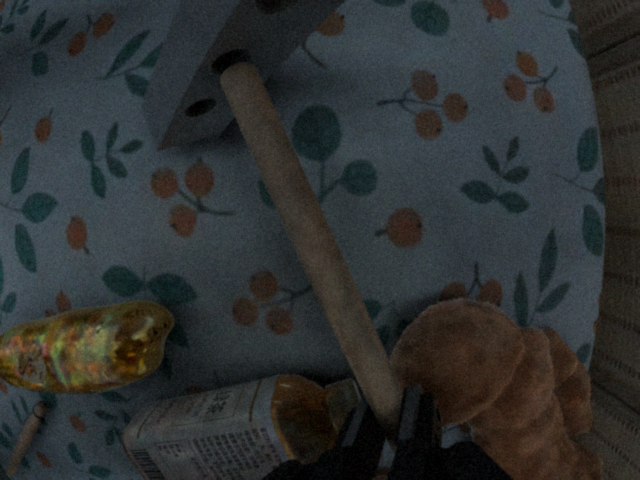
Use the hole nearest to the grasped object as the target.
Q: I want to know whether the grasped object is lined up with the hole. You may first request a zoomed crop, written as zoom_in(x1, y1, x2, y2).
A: zoom_in(120, 0, 300, 180)
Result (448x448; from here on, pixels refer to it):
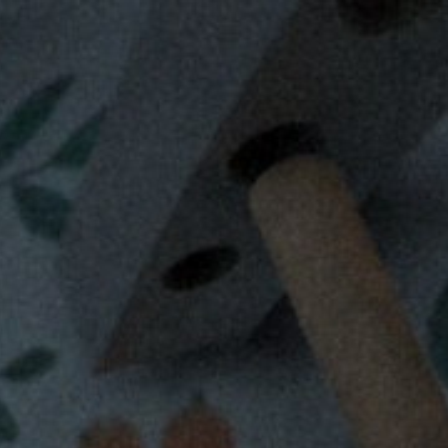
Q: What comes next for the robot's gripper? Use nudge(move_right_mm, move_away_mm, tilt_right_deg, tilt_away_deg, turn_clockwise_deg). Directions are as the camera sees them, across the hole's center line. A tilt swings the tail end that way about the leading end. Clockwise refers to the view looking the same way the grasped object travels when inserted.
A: nudge(-0.3, -4.9, -1, 1, 0)
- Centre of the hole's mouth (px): [276, 153]
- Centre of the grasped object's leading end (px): [285, 170]
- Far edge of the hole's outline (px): [286, 175]
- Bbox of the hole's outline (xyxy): [226, 121, 326, 184]
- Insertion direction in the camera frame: [-0.41, -0.91, -0.09]
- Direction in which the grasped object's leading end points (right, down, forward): [-0.42, -0.91, -0.07]
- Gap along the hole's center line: 1 mm
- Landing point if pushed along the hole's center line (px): [283, 165]
